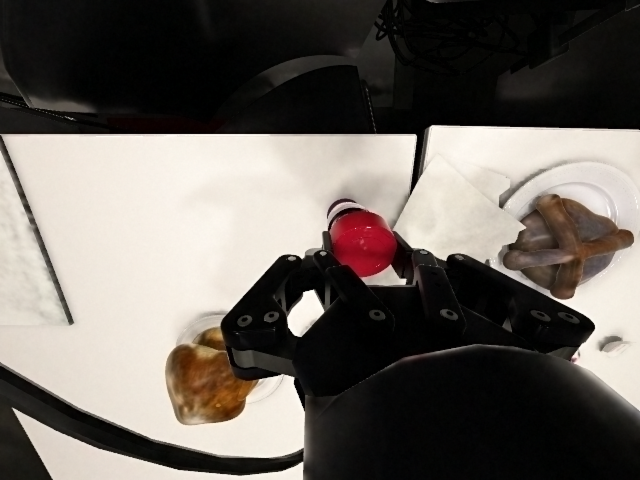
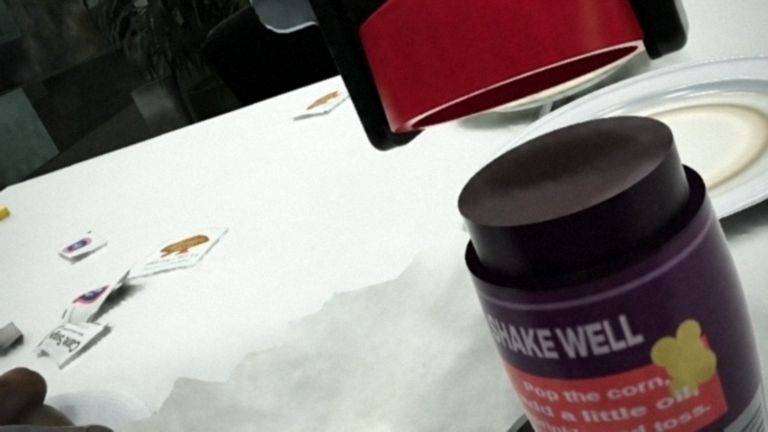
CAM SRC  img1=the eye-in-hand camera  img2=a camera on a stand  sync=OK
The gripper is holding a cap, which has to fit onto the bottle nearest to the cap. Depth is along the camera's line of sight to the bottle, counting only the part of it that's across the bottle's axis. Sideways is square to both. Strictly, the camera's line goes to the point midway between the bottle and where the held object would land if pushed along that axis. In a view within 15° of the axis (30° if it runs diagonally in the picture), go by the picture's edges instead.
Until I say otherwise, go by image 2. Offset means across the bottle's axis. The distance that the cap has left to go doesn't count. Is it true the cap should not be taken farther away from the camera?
No

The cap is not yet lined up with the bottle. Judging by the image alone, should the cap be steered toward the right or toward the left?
Toward the right

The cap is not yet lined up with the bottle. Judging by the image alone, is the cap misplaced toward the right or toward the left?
Toward the left

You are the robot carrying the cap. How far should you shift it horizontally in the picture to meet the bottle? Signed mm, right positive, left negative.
+2 mm

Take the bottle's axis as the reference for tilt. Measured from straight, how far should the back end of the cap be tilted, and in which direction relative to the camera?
21.3°, toward the camera

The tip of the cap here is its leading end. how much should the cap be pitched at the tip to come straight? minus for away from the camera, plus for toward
-21.3°
